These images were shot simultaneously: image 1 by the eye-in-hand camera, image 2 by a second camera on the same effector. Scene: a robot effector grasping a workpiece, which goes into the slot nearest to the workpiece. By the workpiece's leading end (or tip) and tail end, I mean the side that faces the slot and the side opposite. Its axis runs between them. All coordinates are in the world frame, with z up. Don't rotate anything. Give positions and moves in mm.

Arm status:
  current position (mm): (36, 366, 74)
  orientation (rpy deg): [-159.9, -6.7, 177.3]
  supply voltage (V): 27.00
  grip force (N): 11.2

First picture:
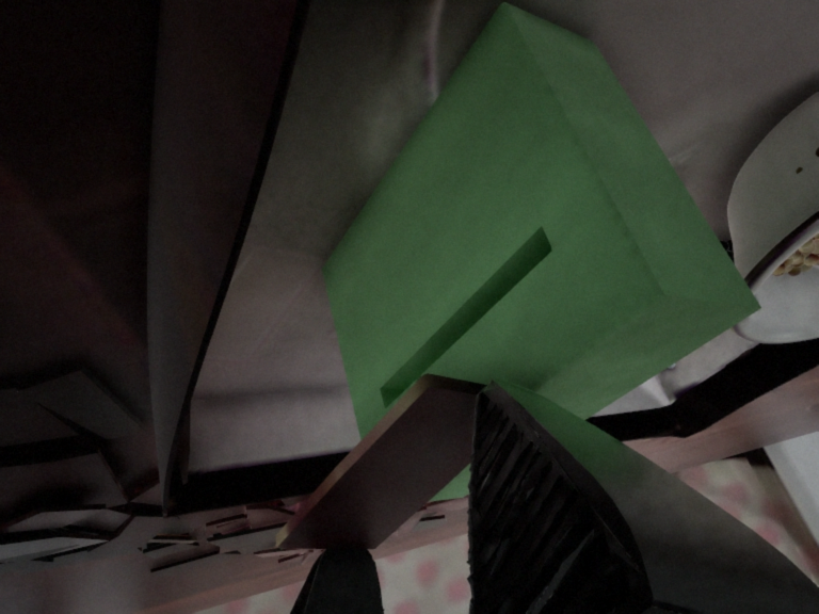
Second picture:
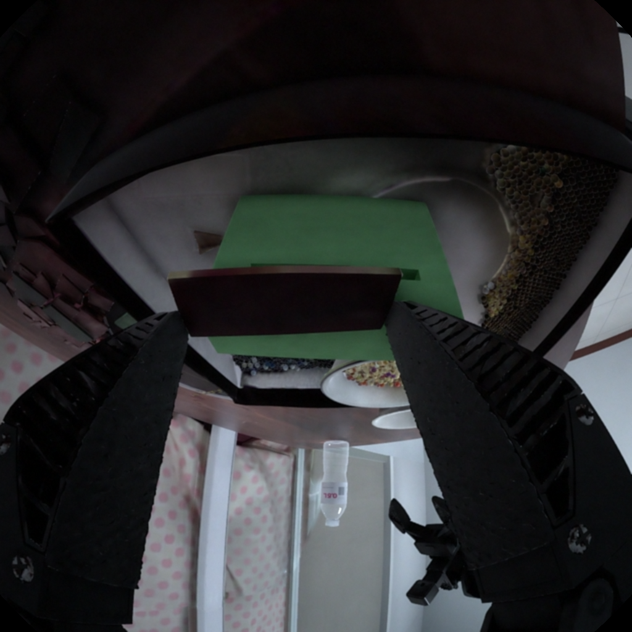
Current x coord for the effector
36
